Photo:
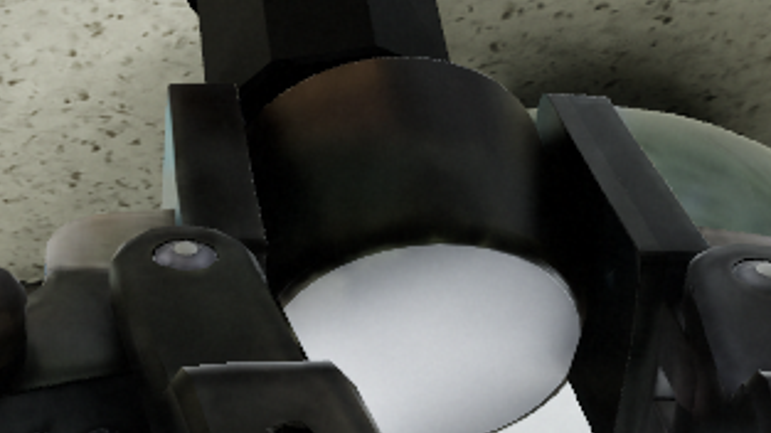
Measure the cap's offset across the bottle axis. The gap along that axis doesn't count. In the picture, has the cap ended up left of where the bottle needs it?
No
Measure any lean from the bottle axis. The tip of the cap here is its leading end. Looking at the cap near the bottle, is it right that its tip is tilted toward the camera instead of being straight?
No
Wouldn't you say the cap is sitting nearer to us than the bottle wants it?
No
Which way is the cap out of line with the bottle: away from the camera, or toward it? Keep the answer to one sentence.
It is out of line away from the camera.
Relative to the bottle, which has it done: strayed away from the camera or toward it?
away
